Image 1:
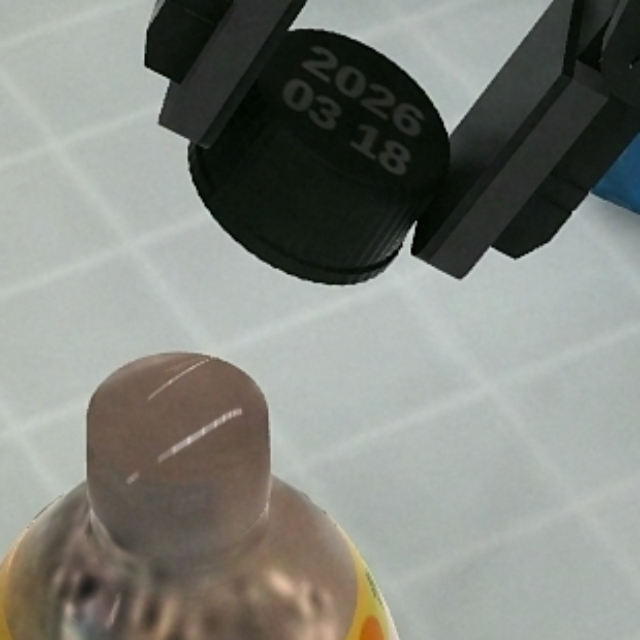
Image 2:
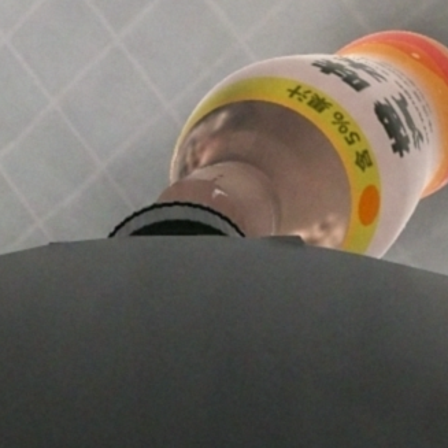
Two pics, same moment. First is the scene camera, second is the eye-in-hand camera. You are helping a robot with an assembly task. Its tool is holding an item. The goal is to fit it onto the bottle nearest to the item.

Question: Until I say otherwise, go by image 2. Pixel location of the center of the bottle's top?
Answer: [199, 231]
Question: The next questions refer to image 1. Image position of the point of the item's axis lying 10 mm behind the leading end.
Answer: [330, 143]
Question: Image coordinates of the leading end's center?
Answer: [293, 194]
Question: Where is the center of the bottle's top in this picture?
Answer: [177, 417]
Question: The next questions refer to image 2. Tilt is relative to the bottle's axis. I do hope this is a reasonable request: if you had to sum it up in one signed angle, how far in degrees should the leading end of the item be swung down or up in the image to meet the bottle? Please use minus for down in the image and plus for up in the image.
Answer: +5°
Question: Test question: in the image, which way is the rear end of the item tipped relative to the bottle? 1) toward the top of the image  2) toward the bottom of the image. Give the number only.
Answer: 1
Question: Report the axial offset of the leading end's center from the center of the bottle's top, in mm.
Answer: 41
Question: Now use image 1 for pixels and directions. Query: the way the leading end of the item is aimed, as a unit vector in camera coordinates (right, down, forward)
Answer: [-0.51, 0.61, 0.61]
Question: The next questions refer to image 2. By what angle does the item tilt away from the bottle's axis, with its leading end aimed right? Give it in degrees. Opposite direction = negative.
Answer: -27
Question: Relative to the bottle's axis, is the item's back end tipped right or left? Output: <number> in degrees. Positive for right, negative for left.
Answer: +27
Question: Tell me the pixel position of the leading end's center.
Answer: [177, 281]
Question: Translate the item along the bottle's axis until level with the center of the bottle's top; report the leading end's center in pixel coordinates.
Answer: [261, 224]
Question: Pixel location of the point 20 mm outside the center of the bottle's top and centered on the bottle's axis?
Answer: [158, 256]
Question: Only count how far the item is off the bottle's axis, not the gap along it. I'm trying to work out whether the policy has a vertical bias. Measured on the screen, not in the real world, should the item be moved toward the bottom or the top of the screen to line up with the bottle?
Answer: Bottom
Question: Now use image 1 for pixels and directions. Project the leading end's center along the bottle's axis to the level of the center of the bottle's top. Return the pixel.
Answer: [292, 415]
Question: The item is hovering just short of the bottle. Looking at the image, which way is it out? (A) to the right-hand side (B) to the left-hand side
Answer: A
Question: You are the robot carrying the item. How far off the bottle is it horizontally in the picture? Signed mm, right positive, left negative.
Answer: +16 mm
